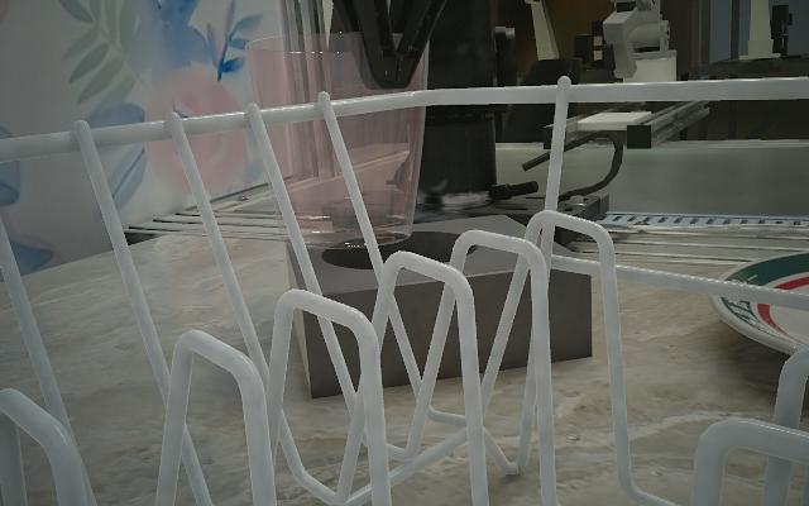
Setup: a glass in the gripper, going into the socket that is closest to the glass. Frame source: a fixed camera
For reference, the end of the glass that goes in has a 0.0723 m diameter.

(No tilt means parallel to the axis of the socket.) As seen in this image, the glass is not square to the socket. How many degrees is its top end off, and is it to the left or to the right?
2.2 degrees, to the right
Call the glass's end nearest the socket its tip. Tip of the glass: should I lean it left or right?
Right.
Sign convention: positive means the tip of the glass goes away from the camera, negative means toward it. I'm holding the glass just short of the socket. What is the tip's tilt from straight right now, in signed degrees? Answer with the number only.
-4.7
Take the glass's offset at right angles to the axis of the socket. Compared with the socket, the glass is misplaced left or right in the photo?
Left
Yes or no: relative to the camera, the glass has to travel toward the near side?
Yes
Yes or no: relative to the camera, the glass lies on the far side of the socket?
Yes
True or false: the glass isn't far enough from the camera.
False
